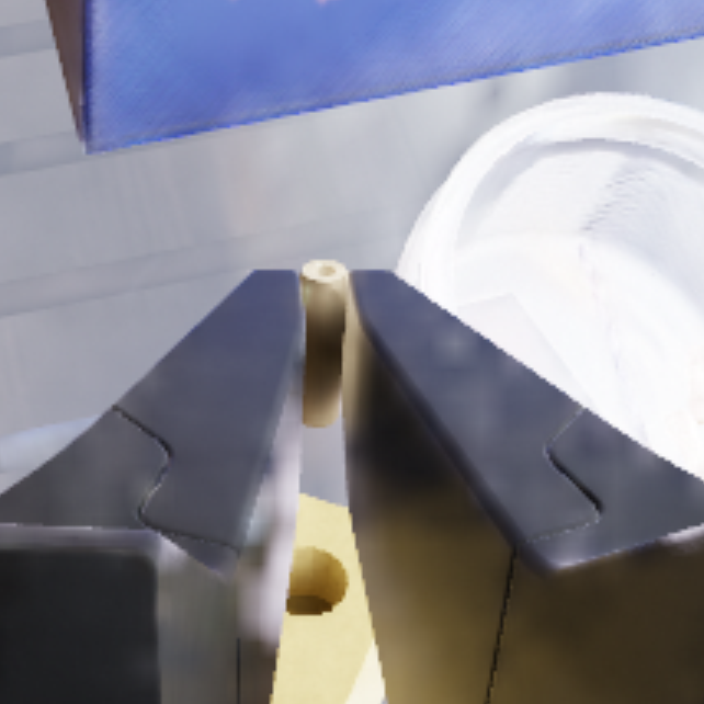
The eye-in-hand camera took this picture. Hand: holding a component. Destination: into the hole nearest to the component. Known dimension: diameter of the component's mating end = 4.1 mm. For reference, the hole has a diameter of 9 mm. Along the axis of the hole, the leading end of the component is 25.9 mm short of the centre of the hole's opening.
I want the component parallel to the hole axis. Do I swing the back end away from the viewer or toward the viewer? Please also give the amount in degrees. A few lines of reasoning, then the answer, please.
Leading end at [317, 416]
10 mm back along its center line: [321, 324]
If it were straight, that would be at [321, 339]
The difference has a component of 16.0 px away from the viewer
At about 7.98 px/mm, that's 16.0 / 7.98 = 2.0 mm
Its back end leans asin(2.0 / 10) = 12° that way, so its leading end points toward the viewer
Final answer: toward, 12°

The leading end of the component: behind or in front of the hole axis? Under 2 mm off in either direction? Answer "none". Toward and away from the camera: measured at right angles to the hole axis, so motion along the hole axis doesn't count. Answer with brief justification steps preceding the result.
Leading end at [317, 416], hole at [305, 580]
Gap along the axis ≈ 25.9 mm
Pushed straight in, it lands at [307, 576]
Its miss has a component of 4.6 px away from the viewer
Scale that way ≈ 7.59 px/mm
Offset = 4.6 / 7.59 = 0.6 mm
Final answer: none

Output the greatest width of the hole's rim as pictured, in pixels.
86 px

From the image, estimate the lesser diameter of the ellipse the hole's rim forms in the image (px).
69 px

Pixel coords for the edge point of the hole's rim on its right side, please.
[349, 583]

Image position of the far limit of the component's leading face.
[318, 403]

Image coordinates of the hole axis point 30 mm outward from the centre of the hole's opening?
[316, 390]

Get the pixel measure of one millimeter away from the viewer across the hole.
7.6

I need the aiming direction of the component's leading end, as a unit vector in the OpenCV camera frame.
[0.00, 0.92, 0.39]

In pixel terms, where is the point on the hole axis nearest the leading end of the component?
[315, 421]

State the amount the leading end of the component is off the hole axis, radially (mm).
0.6 mm
